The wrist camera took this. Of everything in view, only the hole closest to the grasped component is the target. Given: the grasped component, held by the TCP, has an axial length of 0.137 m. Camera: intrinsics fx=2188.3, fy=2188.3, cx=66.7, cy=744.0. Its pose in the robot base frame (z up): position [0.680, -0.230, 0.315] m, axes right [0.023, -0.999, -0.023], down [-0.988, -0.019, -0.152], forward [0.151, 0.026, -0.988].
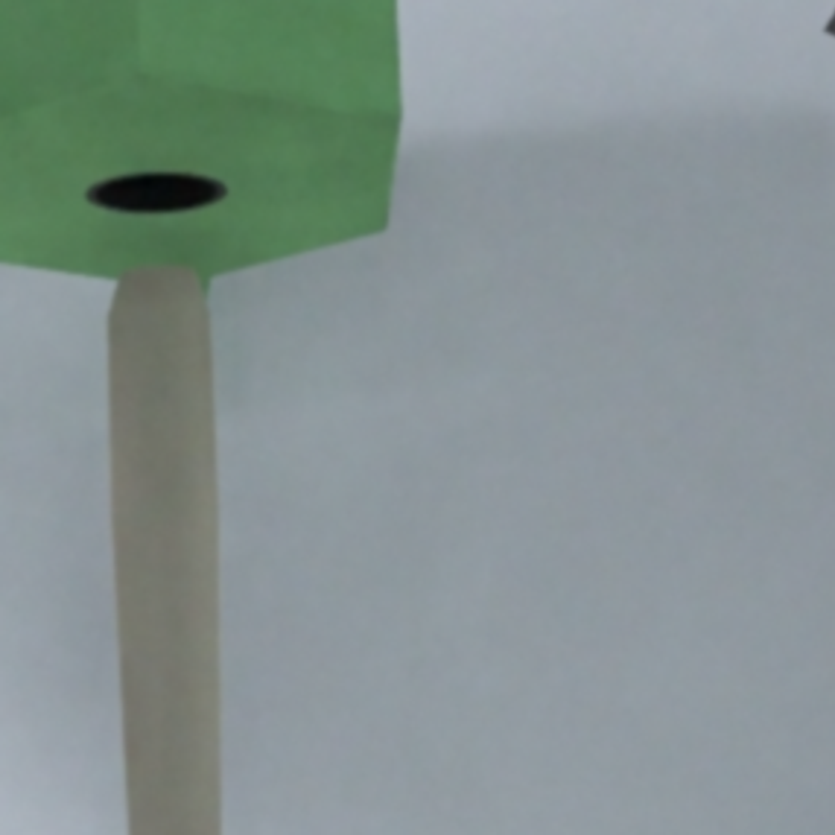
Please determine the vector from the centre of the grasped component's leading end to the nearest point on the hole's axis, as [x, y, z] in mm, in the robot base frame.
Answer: [0.0, 0.0, 5.7]
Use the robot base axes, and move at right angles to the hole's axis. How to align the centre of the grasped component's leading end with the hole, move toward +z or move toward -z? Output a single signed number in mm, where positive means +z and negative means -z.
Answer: 5.7
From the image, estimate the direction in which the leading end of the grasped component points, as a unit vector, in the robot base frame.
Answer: [1.00, 0.05, -0.01]
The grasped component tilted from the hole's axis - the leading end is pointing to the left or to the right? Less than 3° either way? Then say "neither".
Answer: neither
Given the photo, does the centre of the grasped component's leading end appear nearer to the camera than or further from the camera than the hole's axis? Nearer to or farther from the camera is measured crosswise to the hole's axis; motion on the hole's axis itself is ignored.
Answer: Further
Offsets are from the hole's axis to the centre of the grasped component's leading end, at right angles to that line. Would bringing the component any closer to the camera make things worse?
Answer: No
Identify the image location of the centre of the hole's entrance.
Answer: (156, 193)
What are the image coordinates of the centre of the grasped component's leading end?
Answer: (157, 266)
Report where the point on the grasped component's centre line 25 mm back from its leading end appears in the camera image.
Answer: (164, 483)
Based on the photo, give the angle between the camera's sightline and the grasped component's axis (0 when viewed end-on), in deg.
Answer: 68°
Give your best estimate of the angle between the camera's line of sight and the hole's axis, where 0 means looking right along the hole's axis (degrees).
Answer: 67°
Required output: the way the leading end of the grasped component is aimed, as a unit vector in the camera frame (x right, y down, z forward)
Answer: [-0.02, -0.99, 0.16]
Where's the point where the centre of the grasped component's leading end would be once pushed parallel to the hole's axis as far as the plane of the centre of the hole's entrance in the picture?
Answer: (155, 213)
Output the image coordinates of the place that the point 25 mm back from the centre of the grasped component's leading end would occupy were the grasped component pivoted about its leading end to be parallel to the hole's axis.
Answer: (163, 483)
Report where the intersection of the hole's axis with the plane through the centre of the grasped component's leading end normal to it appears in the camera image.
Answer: (157, 246)
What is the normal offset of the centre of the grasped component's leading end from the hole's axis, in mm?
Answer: 5.7 mm
